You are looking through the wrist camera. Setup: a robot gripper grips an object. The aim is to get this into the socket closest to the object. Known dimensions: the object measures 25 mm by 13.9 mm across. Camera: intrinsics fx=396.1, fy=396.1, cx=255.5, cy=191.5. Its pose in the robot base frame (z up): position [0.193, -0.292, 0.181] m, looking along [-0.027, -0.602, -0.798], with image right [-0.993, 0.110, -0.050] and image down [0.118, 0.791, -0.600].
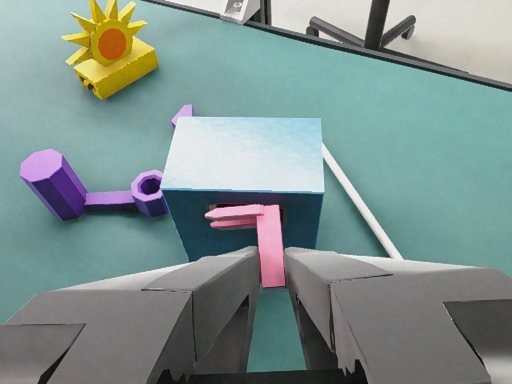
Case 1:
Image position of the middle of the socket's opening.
(247, 216)

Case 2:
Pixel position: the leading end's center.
(243, 213)

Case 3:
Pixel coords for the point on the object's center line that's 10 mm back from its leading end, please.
(245, 240)

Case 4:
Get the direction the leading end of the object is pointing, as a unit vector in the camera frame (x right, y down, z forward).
[-0.06, -0.91, 0.41]

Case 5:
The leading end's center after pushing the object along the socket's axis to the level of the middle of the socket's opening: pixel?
(244, 203)

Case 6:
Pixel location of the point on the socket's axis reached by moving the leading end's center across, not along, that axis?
(246, 226)

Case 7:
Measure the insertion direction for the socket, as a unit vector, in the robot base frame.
[-0.18, -0.98, 0.00]

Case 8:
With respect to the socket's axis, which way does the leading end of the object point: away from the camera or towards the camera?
Towards

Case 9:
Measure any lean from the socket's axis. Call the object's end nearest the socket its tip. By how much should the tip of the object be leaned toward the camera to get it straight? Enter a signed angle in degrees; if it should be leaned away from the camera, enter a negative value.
-12°

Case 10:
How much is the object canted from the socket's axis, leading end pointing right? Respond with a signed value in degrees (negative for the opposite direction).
-8

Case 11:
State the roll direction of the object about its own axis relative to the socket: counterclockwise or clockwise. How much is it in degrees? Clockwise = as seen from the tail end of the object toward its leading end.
Counterclockwise, 2°

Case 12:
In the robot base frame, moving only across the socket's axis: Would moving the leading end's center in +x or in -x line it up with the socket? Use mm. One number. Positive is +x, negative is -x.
-0.4

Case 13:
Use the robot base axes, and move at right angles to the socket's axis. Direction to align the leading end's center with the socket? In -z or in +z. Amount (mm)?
-z, 8.5 mm

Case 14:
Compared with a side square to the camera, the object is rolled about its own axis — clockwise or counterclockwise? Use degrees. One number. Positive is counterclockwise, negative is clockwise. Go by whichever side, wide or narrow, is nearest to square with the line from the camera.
5

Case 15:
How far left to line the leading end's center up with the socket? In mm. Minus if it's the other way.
-1.4

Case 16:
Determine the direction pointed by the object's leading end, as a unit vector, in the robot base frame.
[-0.06, -0.97, 0.22]

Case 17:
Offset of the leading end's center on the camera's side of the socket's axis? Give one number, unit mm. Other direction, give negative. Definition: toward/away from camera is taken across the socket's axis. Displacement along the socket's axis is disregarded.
8.4

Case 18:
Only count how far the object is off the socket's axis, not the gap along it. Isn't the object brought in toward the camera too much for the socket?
Yes
